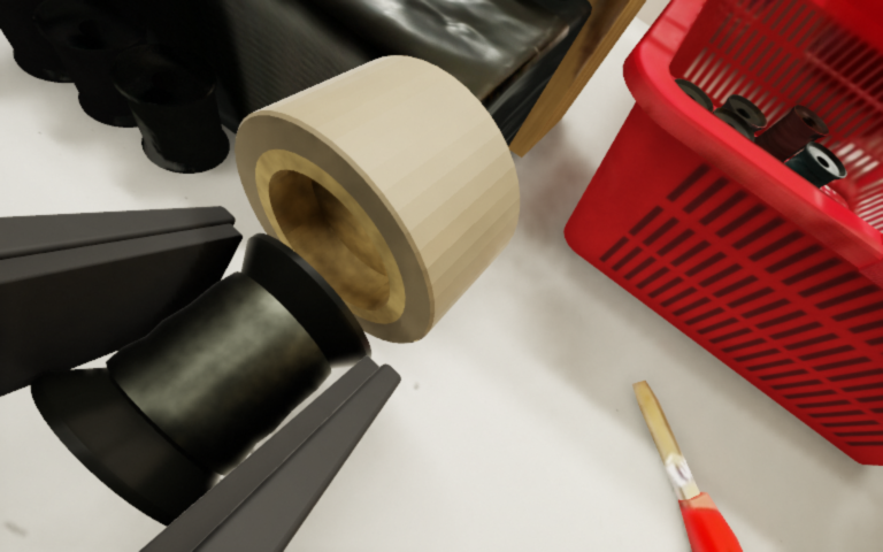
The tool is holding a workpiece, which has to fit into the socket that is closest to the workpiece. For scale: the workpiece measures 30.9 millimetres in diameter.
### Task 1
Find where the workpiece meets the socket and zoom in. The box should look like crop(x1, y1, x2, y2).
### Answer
crop(110, 0, 580, 470)
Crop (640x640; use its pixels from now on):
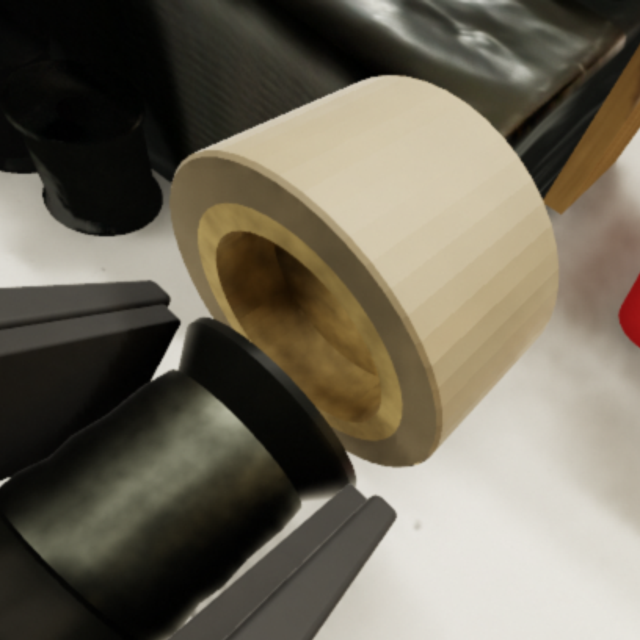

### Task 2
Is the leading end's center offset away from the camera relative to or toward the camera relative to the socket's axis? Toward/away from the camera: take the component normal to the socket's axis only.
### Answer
away

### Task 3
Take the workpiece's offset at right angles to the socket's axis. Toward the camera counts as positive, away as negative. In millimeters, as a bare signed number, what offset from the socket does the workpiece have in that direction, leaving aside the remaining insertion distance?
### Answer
-2.3

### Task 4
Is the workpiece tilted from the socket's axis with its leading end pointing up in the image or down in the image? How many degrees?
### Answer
0°

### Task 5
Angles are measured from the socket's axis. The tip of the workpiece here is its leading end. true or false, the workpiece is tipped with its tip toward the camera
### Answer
true

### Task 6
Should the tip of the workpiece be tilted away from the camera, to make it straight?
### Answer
Yes

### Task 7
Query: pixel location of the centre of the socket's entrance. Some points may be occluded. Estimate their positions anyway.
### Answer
(295, 335)

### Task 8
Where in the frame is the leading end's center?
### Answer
(273, 411)

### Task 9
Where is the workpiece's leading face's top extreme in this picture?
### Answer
(194, 322)

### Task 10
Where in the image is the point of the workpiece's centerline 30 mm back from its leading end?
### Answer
(59, 588)

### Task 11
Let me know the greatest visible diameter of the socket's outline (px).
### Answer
235 px

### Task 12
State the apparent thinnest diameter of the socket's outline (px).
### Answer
93 px

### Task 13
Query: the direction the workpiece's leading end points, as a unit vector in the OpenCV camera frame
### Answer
[0.61, -0.61, 0.50]

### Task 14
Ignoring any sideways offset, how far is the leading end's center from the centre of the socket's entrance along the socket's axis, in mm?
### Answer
8.6 mm

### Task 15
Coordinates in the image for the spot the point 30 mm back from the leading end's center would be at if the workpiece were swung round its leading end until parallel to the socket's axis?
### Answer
(56, 588)

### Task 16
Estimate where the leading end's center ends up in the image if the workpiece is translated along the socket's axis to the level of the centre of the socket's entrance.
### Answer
(319, 374)

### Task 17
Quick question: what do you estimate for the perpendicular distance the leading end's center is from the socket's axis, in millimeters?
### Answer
6.7 mm
